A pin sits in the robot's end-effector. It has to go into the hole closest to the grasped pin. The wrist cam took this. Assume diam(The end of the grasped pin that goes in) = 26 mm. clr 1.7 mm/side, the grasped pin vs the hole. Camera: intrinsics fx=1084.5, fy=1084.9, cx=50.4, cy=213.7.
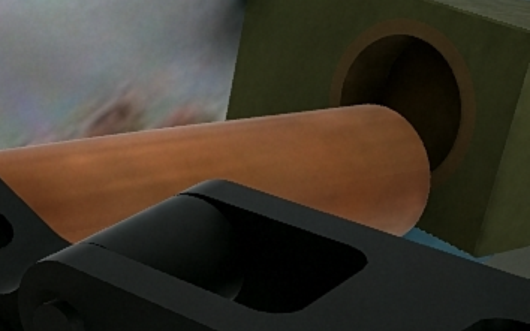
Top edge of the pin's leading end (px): [368, 103]
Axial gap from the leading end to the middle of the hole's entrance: 15.2 mm
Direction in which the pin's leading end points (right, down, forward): [0.84, -0.14, 0.53]
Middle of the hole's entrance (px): [397, 108]
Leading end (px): [377, 172]
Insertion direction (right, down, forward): [0.84, -0.13, 0.52]
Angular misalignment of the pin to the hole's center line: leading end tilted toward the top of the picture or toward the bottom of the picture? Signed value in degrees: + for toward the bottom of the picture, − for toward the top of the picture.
-1
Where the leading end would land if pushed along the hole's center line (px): [431, 163]
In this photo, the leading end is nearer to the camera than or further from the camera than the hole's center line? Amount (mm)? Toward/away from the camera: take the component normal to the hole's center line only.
Nearer, 6.6 mm
